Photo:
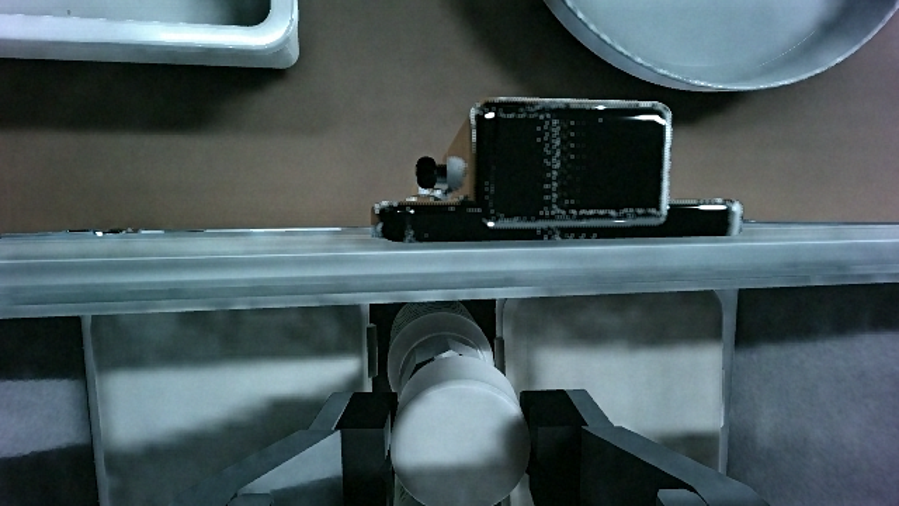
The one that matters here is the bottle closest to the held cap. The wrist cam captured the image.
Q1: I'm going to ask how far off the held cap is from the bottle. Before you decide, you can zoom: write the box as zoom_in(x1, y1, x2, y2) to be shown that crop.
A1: zoom_in(360, 270, 570, 480)
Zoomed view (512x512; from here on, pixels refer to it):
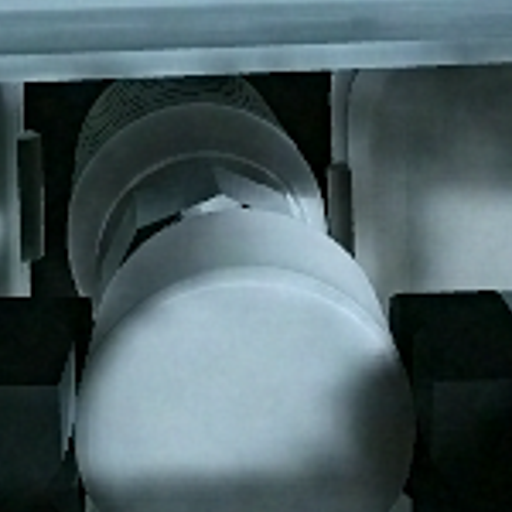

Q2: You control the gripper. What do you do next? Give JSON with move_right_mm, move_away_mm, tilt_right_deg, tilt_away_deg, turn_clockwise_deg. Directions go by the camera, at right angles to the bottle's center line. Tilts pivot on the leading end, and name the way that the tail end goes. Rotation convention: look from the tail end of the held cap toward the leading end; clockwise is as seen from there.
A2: {"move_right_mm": -1.2, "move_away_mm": -2.3, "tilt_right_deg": 6, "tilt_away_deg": 1, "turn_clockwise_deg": 0}

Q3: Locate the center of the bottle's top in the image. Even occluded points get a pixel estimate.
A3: [216, 307]

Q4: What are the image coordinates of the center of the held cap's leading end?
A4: [239, 347]

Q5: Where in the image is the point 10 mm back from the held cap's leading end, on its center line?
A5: [243, 409]

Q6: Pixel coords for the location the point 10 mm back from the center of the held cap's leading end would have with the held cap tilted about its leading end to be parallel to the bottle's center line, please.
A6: [255, 407]

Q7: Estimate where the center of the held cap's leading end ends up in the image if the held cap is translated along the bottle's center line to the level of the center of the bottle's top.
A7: [232, 324]

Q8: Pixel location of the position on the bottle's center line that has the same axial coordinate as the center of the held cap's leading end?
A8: [222, 330]
